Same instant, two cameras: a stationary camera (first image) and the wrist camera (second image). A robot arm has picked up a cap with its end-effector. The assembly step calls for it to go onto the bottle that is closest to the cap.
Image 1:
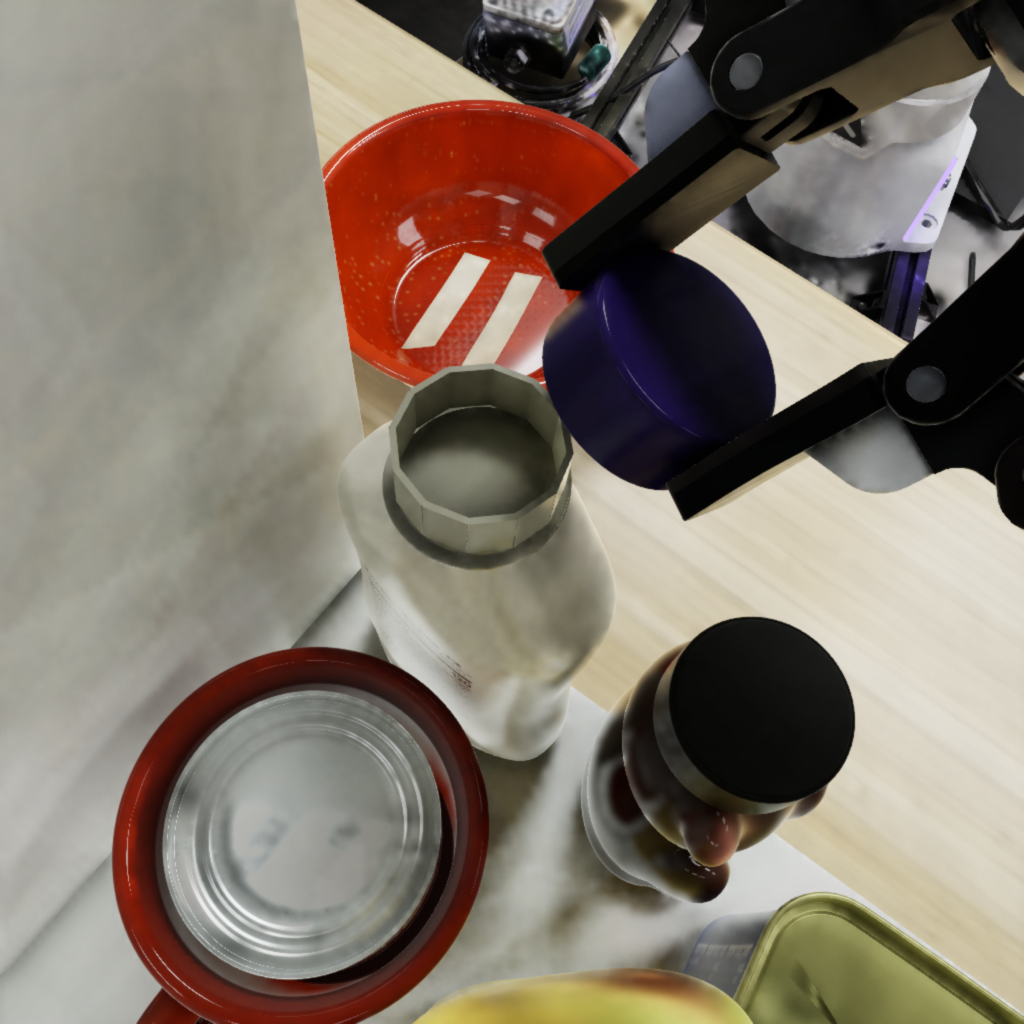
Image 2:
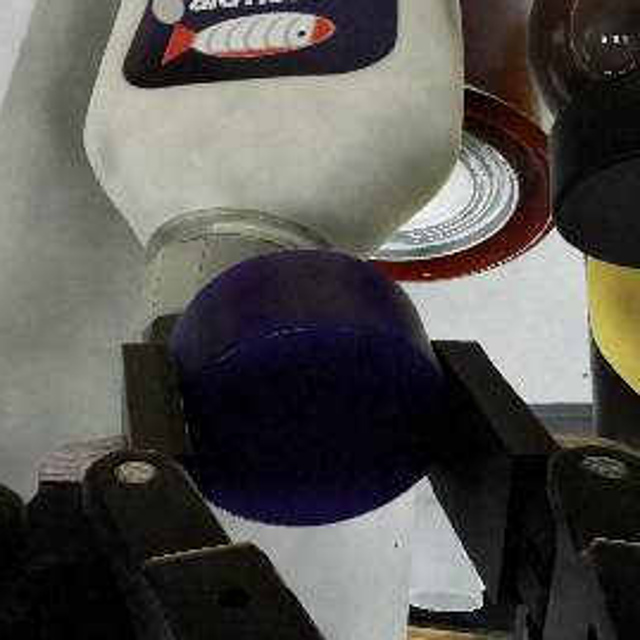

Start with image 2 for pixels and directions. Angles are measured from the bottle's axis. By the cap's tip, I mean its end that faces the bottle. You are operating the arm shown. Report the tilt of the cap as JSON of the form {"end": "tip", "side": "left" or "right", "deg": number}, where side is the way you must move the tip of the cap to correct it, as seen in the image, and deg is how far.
{"end": "tip", "side": "right", "deg": 12}
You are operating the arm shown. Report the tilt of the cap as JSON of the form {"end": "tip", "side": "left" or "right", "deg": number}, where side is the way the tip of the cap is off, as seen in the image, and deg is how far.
{"end": "tip", "side": "left", "deg": 12}
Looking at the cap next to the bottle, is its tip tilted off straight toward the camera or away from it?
Its tip is tilted off away from the camera.
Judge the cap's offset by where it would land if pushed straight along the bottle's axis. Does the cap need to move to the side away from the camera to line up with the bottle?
Yes
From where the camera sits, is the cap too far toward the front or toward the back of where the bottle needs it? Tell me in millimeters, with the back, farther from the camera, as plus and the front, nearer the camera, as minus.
-26.7 mm
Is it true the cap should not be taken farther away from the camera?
No
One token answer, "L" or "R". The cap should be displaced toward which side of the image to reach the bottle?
L
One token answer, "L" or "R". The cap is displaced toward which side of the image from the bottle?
R
